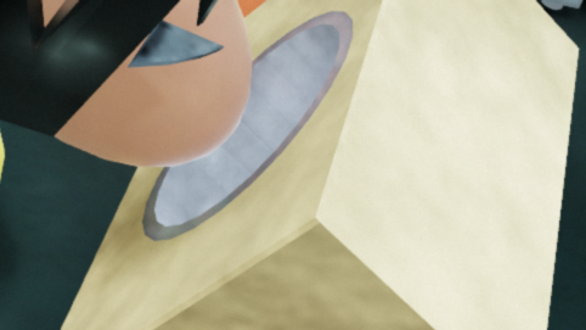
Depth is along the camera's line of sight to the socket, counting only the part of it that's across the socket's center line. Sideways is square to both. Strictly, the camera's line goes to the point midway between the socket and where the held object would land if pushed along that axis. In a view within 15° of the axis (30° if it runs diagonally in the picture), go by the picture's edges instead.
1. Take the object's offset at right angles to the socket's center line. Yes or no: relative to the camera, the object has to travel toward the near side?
No
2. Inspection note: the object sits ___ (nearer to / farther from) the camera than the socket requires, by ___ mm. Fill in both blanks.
Nearer to, 6.8 mm
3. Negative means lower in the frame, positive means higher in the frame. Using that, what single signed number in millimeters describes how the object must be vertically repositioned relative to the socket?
+4.3 mm
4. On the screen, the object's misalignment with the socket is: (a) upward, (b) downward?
(b) downward
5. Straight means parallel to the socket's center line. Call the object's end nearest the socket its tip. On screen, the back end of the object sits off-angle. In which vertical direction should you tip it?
Down
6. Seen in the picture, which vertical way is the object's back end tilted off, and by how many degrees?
Up, 3.1°
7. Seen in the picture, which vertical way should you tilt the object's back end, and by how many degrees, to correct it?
Down, 3.1°
